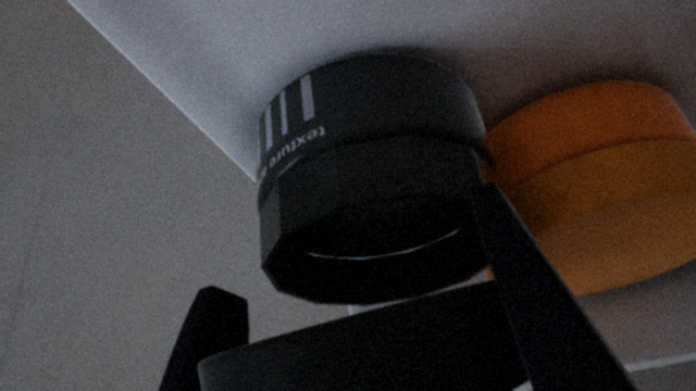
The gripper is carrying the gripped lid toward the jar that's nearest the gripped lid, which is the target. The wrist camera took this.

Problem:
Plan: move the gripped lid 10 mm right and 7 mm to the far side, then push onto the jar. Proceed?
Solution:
Not yet. Tilt the gripped lid's tail end 7° left and 17° to the near side, pivoting on its leading end. Then make that move, and push it straight on.
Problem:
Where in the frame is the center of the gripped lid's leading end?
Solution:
(355, 319)
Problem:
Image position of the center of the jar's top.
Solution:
(388, 261)
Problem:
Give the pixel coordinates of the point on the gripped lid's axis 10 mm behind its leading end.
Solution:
(367, 363)
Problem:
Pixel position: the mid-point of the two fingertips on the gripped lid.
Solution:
(345, 260)
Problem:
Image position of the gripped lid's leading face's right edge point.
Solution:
(504, 279)
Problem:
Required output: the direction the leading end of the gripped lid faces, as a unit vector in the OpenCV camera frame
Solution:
[-0.25, -0.93, 0.26]
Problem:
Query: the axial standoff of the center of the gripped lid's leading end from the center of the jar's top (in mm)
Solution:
16
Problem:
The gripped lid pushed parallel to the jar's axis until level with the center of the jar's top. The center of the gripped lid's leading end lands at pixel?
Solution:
(347, 256)
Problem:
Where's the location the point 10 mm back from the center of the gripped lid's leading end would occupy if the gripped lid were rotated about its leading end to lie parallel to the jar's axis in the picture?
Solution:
(361, 362)
